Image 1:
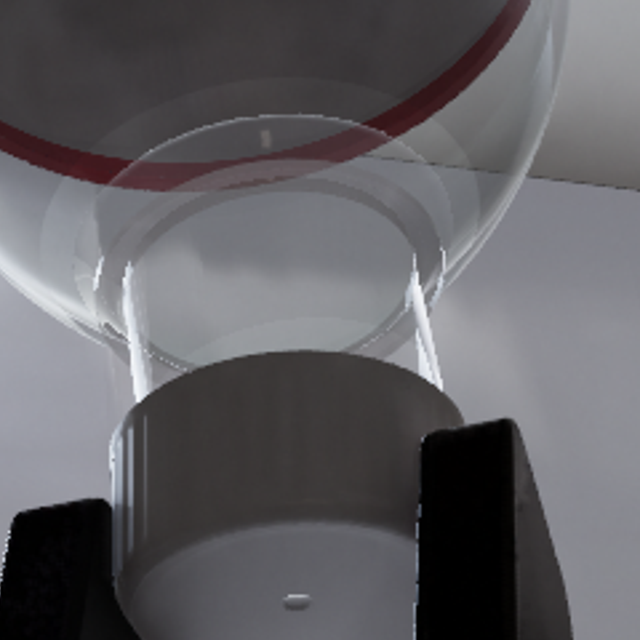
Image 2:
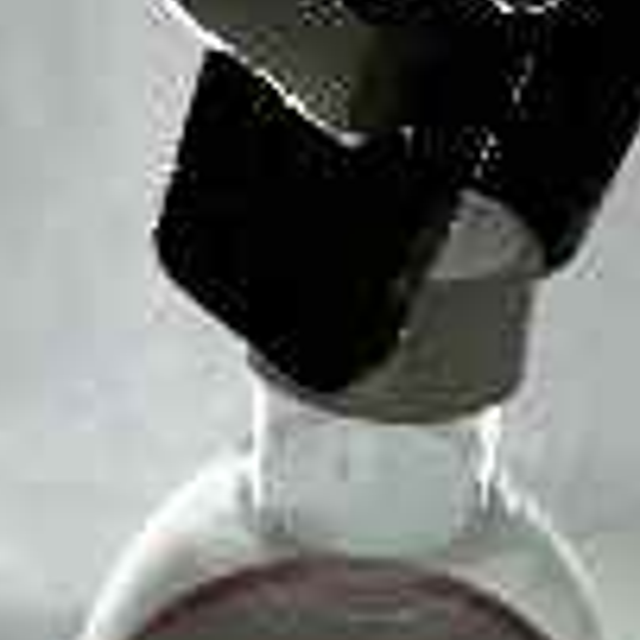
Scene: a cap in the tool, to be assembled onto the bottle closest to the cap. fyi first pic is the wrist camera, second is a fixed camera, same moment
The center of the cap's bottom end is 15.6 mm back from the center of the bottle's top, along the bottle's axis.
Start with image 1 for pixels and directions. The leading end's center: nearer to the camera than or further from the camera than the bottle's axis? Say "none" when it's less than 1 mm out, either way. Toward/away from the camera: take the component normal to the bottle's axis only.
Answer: none

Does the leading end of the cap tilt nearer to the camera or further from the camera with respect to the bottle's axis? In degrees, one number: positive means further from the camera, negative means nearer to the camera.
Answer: -4

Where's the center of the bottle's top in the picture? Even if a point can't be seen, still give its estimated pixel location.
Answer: (272, 293)

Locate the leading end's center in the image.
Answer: (289, 453)

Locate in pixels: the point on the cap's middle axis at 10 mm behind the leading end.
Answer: (295, 569)

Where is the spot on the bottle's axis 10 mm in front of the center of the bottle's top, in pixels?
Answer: (287, 389)

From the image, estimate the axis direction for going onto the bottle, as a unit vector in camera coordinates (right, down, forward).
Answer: [-0.18, -0.67, 0.72]

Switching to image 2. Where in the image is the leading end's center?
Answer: (384, 348)

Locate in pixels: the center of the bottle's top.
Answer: (371, 477)

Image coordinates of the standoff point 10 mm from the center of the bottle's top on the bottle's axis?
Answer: (379, 400)

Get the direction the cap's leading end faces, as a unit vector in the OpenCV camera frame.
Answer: [-0.16, 0.81, 0.57]

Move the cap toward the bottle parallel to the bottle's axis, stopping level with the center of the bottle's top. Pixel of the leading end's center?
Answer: (372, 471)

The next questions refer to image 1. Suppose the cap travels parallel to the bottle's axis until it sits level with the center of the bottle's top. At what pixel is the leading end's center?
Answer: (266, 299)
